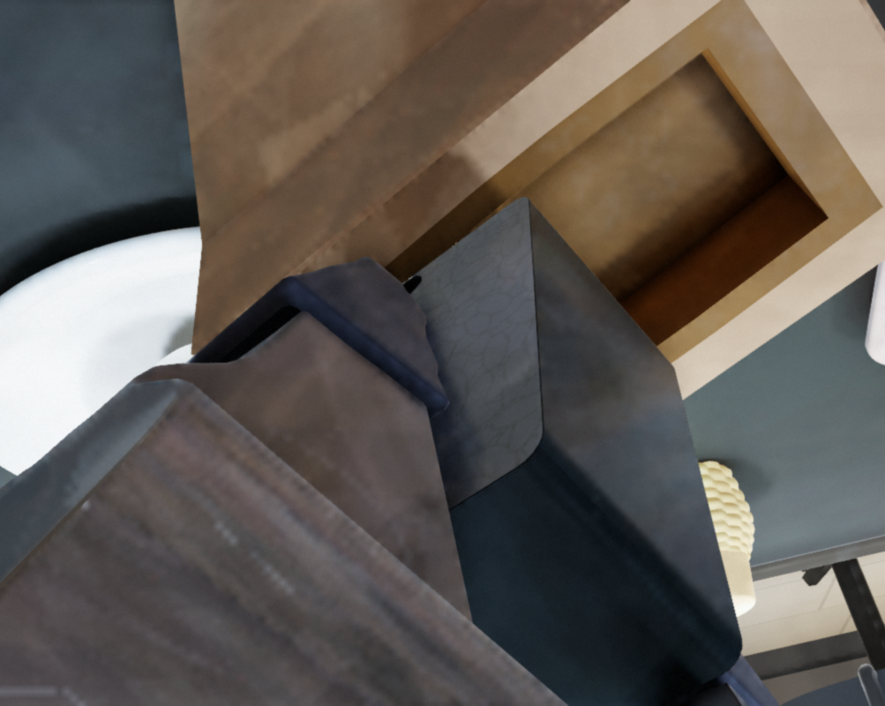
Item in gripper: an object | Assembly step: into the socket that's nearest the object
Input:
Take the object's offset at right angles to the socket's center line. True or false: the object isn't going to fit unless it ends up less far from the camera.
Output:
True
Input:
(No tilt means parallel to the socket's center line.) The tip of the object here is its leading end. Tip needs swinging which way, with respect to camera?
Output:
Toward the camera.
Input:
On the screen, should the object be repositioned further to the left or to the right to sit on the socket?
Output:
It should be repositioned further to the right.
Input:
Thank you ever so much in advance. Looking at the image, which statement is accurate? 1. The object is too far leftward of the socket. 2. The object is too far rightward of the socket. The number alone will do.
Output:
1
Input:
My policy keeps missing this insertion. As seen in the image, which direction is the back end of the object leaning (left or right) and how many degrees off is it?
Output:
Left, 9 degrees
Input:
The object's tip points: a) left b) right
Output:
b
